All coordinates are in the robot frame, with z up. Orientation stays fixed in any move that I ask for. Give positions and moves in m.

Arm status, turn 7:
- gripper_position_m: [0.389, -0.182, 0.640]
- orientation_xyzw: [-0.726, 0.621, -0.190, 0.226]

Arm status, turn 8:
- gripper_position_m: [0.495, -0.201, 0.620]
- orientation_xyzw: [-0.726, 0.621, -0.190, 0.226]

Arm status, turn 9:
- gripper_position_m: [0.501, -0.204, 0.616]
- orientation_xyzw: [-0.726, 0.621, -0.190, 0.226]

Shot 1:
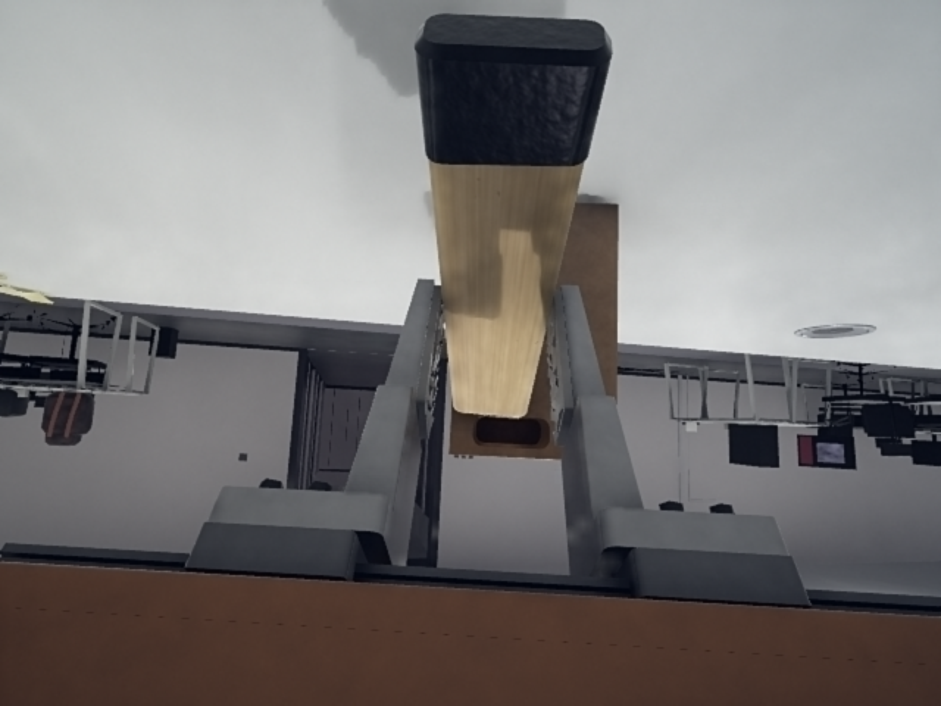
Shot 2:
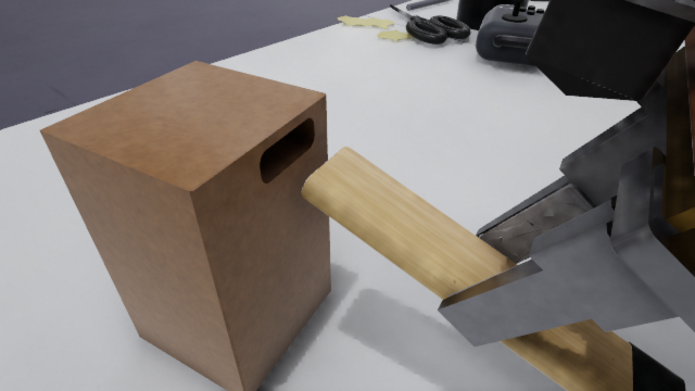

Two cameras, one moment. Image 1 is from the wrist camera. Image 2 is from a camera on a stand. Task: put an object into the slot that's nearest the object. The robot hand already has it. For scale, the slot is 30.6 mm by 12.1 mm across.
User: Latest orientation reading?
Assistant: [-0.726, 0.621, -0.190, 0.226]

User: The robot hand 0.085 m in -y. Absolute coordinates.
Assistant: [0.501, -0.289, 0.616]
